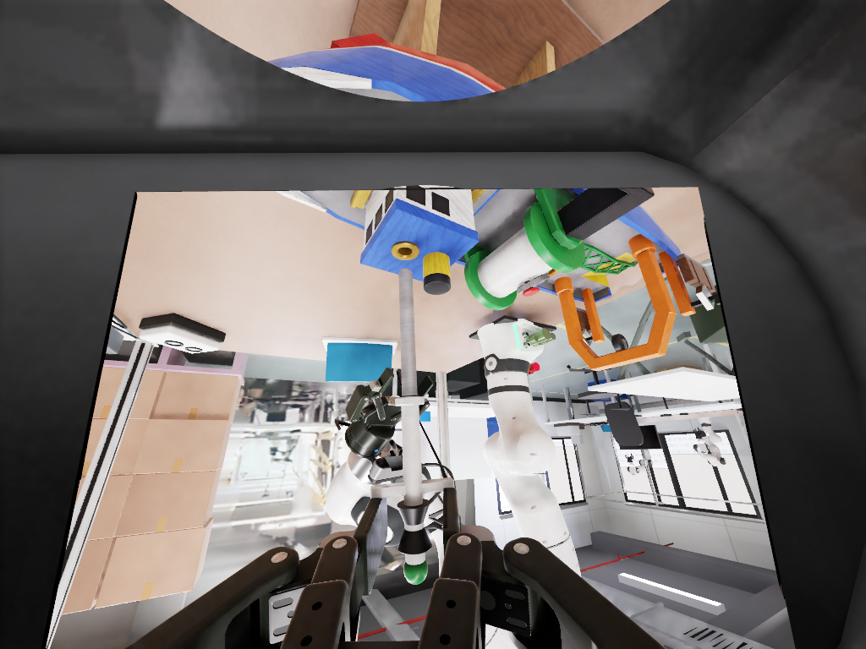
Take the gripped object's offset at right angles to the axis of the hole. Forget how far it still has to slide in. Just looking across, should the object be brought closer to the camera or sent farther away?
farther away
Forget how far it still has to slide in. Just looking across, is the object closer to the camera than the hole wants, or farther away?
closer
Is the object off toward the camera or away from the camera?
toward the camera
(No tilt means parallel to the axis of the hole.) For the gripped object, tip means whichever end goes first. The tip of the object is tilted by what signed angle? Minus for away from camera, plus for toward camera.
+7°
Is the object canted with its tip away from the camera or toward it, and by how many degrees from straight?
Tip toward the camera, 7°
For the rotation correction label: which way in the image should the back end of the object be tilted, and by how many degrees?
Left, 2°
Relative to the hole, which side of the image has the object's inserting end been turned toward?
Left
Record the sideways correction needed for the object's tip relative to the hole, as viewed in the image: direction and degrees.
Right, 2°
